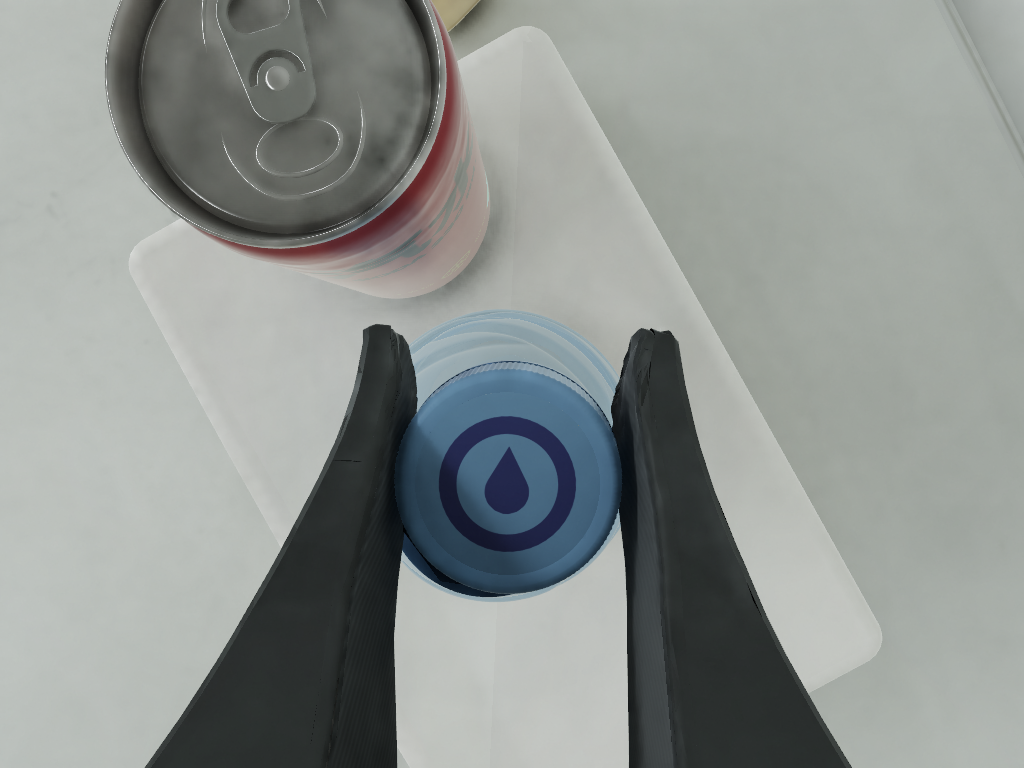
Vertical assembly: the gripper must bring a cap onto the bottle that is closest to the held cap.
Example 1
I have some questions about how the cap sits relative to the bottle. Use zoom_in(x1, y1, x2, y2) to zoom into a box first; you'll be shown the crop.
zoom_in(240, 230, 740, 730)
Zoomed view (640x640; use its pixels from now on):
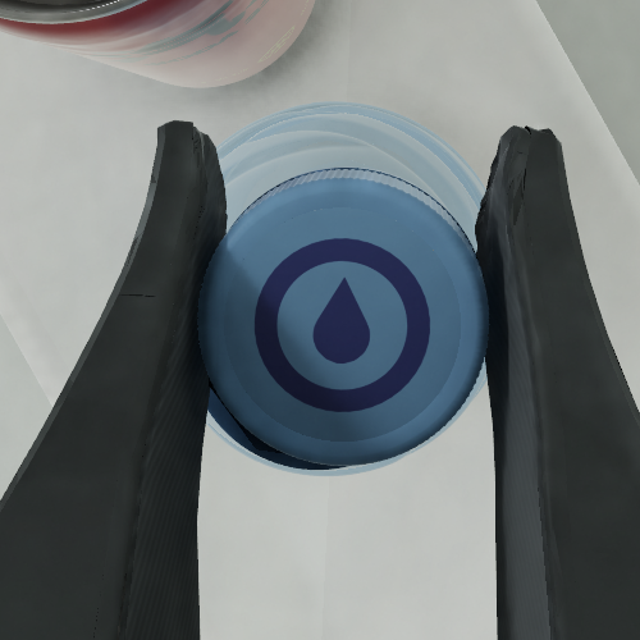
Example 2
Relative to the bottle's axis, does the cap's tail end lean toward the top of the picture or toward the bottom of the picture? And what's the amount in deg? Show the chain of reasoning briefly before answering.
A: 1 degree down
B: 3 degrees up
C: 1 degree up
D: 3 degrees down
Leading end at (346, 303)
10 mm back along its center line: (343, 319)
If it were straight, that would be at (345, 315)
The difference has a component of 4.4 px toward the bottom of the picture
At about 9.4 px/mm, that's 4.4 / 9.4 = 0.5 mm
Its tail end leans asin(0.5 / 10) = 3° that way, so its leading end points toward the top of the picture
=> D
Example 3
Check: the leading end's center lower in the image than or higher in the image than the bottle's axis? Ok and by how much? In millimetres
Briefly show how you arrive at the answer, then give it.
Leading end at (346, 303), bottle at (311, 356)
Gap along the axis ≈ 3.3 mm
Pushed straight on, it lands at (347, 299)
Its miss has a component of 57.0 px toward the top of the picture
Scale that way ≈ 8.52 px/mm
Offset = 57.0 / 8.52 = 6.7 mm
=> 6.7 mm higher
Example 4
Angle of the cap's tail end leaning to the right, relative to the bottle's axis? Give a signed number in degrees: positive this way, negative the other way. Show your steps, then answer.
Leading end at (346, 303)
10 mm back along its center line: (343, 319)
If it were straight, that would be at (345, 315)
The difference has a component of 1.8 px to the left
At about 9.45 px/mm, that's 1.8 / 9.45 = 0.2 mm
Its tail end leans asin(0.2 / 10) = 1° that way, so its leading end points to the right
=> -1
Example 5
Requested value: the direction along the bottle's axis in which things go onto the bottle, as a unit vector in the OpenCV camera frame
[0.02, -0.04, 1.00]
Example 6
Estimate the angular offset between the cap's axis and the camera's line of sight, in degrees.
10
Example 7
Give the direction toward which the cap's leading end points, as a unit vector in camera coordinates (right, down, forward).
[0.04, -0.09, 1.00]
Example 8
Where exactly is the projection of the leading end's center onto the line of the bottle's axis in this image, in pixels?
(310, 361)
